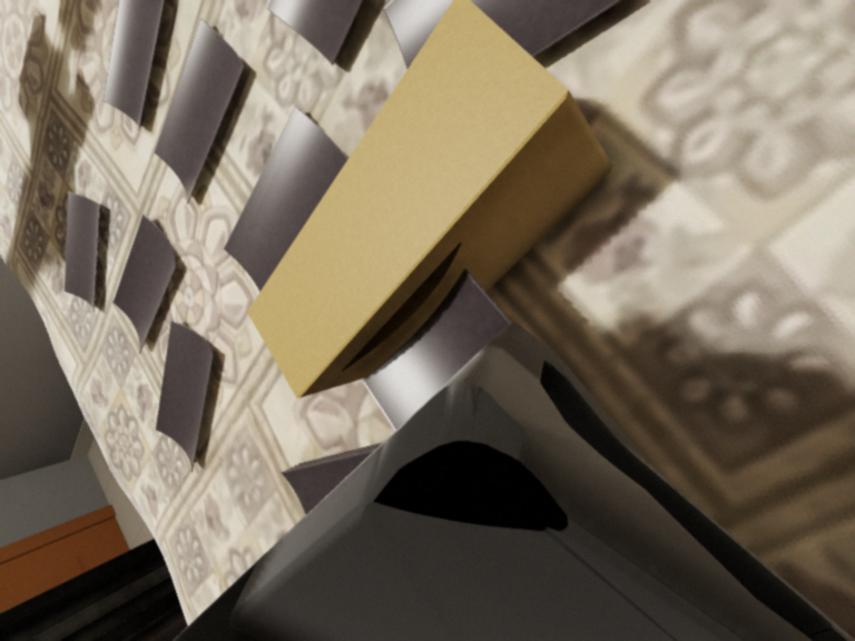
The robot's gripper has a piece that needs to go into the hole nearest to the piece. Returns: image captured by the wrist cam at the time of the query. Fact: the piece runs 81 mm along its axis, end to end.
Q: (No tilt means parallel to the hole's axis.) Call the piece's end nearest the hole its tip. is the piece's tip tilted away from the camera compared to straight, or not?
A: yes
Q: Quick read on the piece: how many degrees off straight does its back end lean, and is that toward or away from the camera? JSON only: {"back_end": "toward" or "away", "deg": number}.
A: {"back_end": "toward", "deg": 2}
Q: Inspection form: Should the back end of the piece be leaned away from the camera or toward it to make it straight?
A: The back end should be leaned 2° away from the camera.
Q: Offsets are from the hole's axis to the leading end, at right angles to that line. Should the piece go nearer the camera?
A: Yes
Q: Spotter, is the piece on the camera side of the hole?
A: No
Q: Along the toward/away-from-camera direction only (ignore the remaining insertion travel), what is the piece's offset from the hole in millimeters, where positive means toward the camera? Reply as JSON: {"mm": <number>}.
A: {"mm": -6.4}
